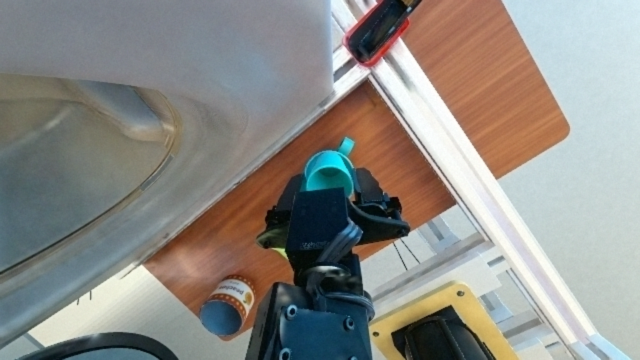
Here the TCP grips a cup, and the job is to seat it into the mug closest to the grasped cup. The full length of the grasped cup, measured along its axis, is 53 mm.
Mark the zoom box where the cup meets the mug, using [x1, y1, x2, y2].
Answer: [270, 80, 410, 220]
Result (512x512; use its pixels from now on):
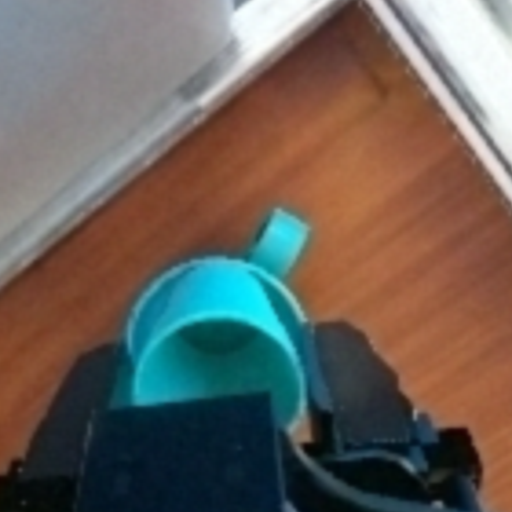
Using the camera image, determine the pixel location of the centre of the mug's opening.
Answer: (216, 352)
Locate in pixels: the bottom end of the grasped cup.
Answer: (218, 310)
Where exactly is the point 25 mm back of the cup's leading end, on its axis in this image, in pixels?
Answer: (218, 344)
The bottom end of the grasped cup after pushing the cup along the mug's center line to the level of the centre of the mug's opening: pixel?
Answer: (219, 306)
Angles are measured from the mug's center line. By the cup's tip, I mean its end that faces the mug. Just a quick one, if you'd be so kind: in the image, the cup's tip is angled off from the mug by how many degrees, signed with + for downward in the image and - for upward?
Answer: -12.4°
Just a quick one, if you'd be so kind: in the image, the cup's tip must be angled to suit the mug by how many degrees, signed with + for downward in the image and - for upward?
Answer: +12.4°
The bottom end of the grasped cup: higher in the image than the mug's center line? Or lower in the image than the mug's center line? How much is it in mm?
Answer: 14.4 mm higher
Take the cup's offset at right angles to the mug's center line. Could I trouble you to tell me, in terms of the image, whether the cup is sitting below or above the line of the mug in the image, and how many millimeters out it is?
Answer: Above, 14.4 mm
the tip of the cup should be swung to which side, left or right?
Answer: right
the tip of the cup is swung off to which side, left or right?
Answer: left
